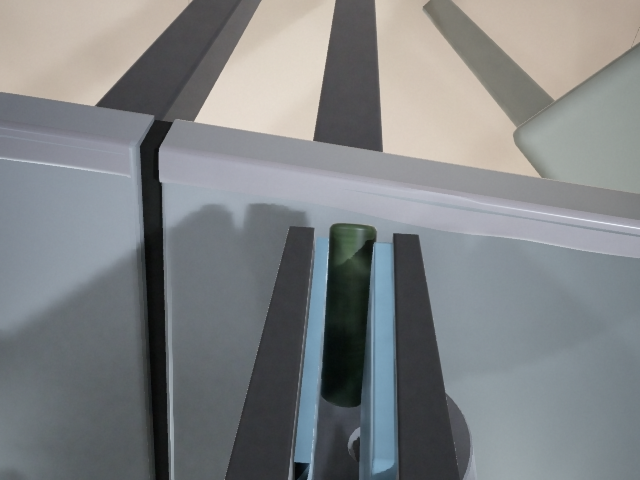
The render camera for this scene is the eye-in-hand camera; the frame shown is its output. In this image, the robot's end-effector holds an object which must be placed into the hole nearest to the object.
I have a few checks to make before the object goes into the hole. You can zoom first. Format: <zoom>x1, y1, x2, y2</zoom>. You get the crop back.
<zoom>210, 200, 490, 480</zoom>
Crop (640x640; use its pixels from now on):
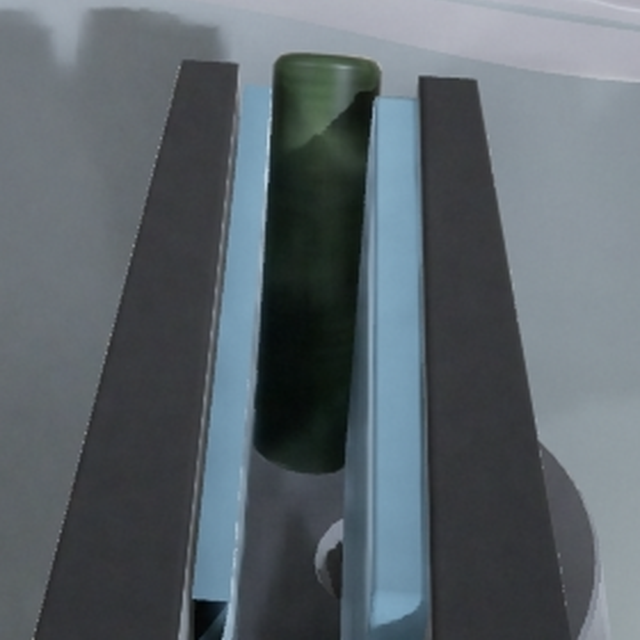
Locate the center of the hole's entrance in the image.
[371, 556]
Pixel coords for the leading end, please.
[301, 462]
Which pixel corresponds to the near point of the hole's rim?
[386, 604]
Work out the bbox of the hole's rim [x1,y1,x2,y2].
[314, 508, 429, 607]
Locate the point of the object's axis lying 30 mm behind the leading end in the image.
[326, 103]
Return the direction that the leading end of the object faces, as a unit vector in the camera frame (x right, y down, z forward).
[-0.05, 0.96, 0.26]
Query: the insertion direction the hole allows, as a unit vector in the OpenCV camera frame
[0.22, 0.81, 0.55]
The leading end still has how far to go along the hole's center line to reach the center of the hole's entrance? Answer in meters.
0.0089 m
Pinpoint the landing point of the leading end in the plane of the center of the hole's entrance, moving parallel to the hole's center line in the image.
[322, 533]
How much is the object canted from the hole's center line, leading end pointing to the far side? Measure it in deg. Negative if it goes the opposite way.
-17.0
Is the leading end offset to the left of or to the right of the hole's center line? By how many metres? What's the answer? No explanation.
left, 0.0034 m
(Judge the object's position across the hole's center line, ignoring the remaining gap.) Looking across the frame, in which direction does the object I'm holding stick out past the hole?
To the left.
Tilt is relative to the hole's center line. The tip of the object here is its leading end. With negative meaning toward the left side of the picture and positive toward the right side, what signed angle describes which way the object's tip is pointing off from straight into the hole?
-17.9°
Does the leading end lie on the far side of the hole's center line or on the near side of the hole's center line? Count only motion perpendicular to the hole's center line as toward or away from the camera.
far side
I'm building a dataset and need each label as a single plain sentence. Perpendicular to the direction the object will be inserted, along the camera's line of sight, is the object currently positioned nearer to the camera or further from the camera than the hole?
It is positioned further from the camera.
